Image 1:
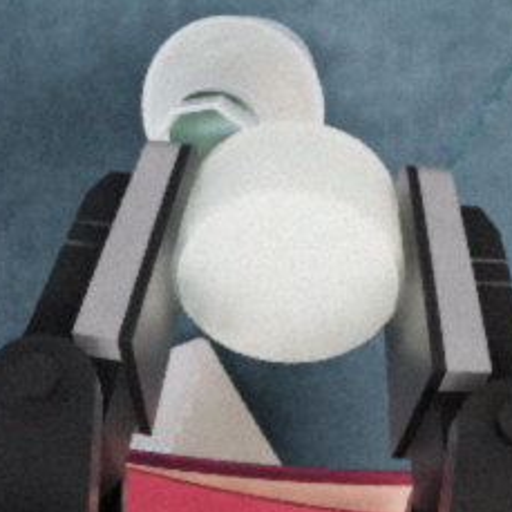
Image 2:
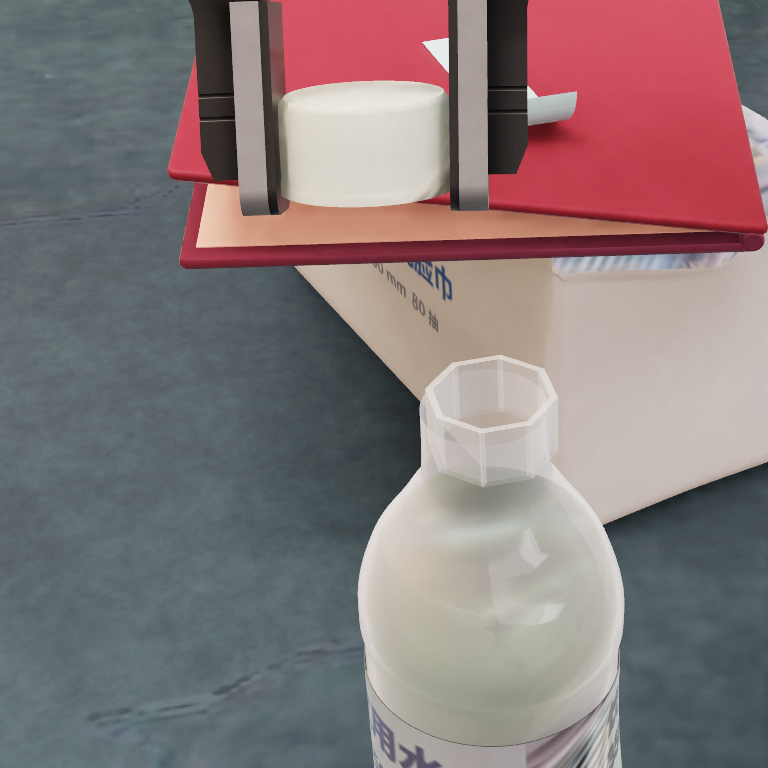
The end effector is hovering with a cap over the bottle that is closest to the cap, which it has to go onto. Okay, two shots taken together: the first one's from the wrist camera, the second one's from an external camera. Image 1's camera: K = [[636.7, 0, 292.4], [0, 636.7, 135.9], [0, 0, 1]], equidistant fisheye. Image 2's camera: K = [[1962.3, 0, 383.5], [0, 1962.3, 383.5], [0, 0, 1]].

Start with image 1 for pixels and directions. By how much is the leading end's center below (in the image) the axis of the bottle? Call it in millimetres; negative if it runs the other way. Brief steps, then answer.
Leading end at [292, 213], bottle at [202, 157]
Gap along the axis ≈ 49.7 mm
Pushed straight on, it lands at [295, 147]
Its miss has a component of 10.6 px up in the image
Scale that way ≈ 4.3 px/mm
Offset = 10.6 / 4.3 = 2.5 mm
=> -2.5

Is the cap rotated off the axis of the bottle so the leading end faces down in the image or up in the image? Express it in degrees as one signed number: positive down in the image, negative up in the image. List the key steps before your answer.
Leading end at [292, 213]
10 mm back along its center line: [289, 256]
If it were straight, that would be at [291, 236]
The difference has a component of 21.1 px down in the image
At about 6.84 px/mm, that's 21.1 / 6.84 = 3.1 mm
Its back end leans asin(3.1 / 10) = 18° that way, so its leading end points up in the image
=> -18

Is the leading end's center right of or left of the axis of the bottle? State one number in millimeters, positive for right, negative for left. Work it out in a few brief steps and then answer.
Leading end at [292, 213], bottle at [202, 157]
Gap along the axis ≈ 49.7 mm
Pushed straight on, it lands at [295, 147]
Its miss has a component of 93.6 px right
Scale that way ≈ 4.38 px/mm
Offset = 93.6 / 4.38 = 21.4 mm
=> 21.4

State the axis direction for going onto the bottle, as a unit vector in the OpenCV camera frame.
[0.01, -0.18, 0.98]

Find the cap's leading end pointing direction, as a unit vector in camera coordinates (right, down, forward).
[0.04, -0.48, 0.88]

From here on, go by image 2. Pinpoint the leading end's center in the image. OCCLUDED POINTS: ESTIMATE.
[367, 187]

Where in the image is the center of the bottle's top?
[491, 392]

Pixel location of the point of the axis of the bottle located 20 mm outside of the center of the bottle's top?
[488, 308]

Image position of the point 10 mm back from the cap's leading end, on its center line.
[365, 132]

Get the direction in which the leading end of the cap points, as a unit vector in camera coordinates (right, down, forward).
[0.04, 0.95, 0.31]

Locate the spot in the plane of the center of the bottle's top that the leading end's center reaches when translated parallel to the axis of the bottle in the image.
[383, 408]
